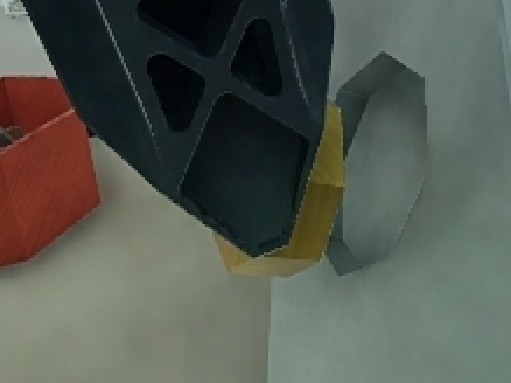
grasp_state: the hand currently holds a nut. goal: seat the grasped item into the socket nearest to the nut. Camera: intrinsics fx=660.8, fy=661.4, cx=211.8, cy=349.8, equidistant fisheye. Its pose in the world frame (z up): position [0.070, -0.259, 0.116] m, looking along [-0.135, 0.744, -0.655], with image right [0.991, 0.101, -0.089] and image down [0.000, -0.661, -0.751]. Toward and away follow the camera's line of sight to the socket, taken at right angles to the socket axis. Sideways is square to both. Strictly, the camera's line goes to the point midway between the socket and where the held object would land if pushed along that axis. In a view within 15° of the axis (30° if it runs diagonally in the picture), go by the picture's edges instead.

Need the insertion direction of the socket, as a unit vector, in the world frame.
[0.89, 0.27, -0.36]

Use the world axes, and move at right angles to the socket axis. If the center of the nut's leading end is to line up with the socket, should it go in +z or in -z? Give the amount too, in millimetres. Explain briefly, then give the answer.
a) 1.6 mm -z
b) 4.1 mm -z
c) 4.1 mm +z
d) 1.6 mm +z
Move down in the image ≈ -4.6 mm, along [-0.23, -0.41, -0.88]
Move away from the camera ≈ -0.1 mm, along [-0.39, 0.87, -0.31]
z: -4.6 × -0.88 + -0.1 × -0.31 = 4.1 mm
=> c

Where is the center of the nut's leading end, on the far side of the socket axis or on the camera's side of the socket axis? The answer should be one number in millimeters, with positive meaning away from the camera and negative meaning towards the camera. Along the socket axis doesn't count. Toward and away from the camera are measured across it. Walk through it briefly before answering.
Leading end at [303, 180], socket at [362, 162]
Gap along the axis ≈ 9.0 mm
Pushed straight in, it lands at [355, 191]
Its miss has a component of 0.5 px away from the camera
Scale that way ≈ 3.17 px/mm
Offset = 0.5 / 3.17 = 0.2 mm
=> 0.2

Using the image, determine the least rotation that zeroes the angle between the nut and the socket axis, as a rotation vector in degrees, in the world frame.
[-1, 5, 0]

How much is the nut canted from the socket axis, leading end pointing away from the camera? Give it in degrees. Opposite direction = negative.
-2

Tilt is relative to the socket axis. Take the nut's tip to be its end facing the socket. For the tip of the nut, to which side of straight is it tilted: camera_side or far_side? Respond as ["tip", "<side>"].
["tip", "camera_side"]

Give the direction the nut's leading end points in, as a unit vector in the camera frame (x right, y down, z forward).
[0.96, 0.03, 0.27]

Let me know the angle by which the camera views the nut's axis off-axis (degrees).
68 degrees

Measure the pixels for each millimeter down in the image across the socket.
6.5
